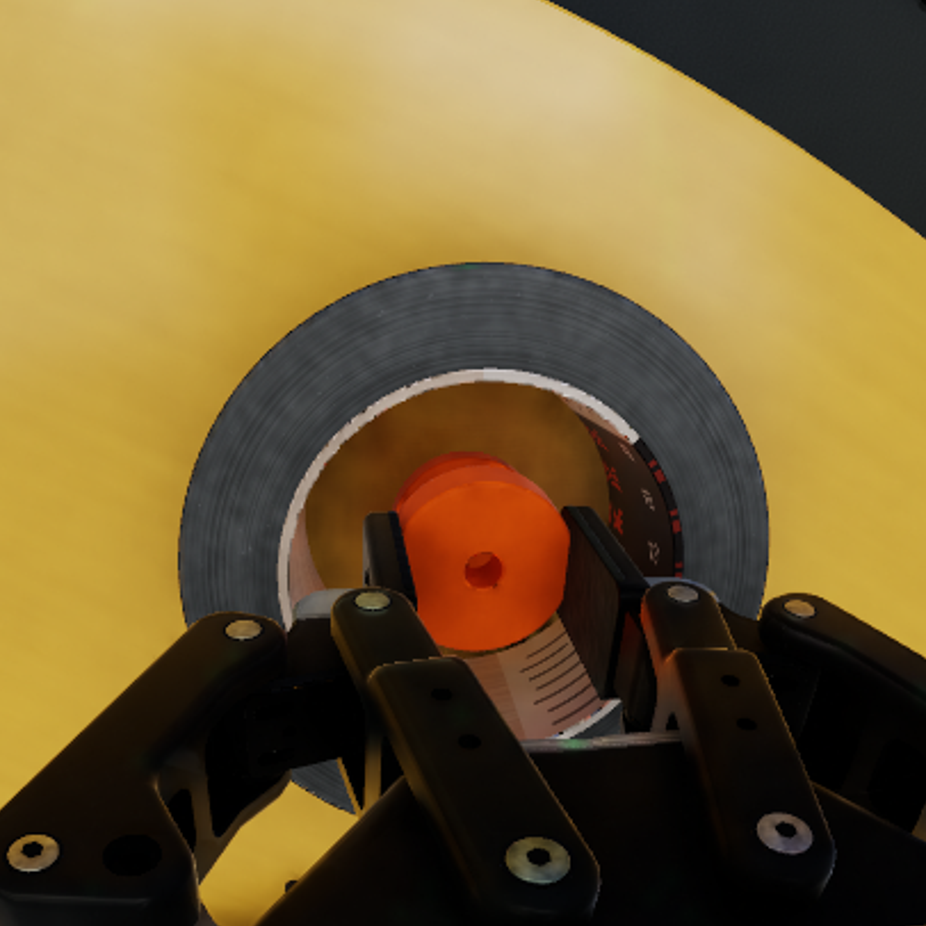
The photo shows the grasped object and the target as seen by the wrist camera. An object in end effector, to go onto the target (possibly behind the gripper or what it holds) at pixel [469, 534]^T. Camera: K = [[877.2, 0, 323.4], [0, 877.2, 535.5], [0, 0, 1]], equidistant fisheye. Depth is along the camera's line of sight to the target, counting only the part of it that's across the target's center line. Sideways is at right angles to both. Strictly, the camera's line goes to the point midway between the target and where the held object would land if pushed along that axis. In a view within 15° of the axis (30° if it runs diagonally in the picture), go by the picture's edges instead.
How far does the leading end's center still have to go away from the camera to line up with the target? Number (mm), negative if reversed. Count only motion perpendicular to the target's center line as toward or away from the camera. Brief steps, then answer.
Leading end at (475, 549), target at (469, 534)
Gap along the axis ≈ 28.0 mm
Pushed straight on, it lands at (459, 514)
Its miss has a component of 21.5 px towards the camera
Scale that way ≈ 4.16 px/mm
Offset = 21.5 / 4.16 = 5.2 mm
Answer: 5.2

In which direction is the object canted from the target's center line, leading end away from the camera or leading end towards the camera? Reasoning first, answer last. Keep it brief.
Leading end at (475, 549)
10 mm back along its center line: (483, 572)
If it were straight, that would be at (481, 564)
The difference has a component of 7.8 px away from the camera
At about 4.99 px/mm, that's 7.8 / 4.99 = 1.6 mm
Its rear end leans asin(1.6 / 10) = 9° that way, so its leading end points towards the camera
Answer: towards

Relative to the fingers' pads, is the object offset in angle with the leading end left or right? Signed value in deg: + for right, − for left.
0
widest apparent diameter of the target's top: 154 px
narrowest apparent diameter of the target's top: 147 px
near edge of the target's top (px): (438, 464)
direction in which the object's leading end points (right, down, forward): [-0.01, -0.41, 0.91]
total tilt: 9°
